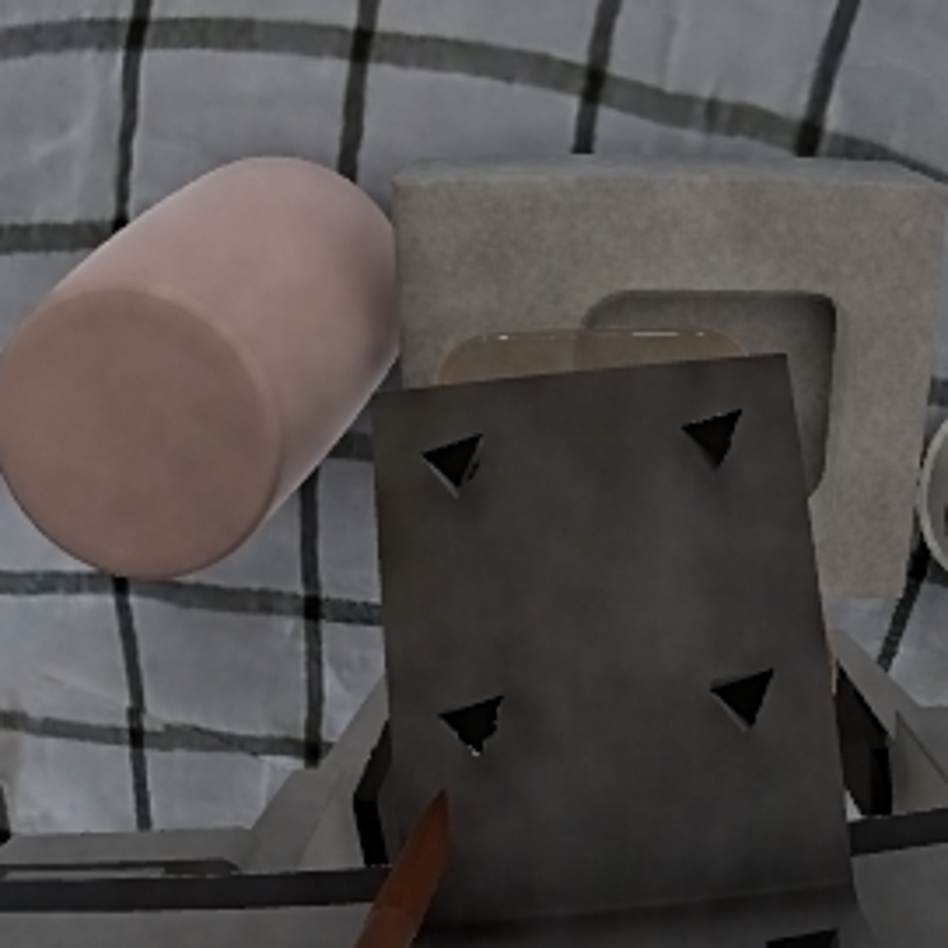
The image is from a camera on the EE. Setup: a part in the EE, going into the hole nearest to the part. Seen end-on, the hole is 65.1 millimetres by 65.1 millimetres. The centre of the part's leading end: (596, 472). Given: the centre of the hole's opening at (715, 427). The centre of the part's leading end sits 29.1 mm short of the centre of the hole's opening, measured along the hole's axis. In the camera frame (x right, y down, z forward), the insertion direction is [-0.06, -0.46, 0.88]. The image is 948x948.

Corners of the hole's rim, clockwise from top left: (573, 290), (863, 293), (839, 550), (576, 554)
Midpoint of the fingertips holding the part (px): (616, 694)
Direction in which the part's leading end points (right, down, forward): [-0.08, -0.54, 0.84]
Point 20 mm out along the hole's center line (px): (726, 459)
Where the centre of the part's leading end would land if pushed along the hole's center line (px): (593, 424)
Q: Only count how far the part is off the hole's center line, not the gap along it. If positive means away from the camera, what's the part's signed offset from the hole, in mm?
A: -6.6 mm
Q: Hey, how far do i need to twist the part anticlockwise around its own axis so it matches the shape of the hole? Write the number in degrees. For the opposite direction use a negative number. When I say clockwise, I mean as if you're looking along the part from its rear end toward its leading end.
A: -1
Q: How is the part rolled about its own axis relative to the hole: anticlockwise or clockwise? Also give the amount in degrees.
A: Anticlockwise, 1°
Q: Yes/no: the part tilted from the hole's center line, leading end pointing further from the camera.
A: No
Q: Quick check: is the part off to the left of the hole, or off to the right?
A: It's off to the left.
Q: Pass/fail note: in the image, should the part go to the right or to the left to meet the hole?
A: To the right
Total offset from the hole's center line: 28.1 mm
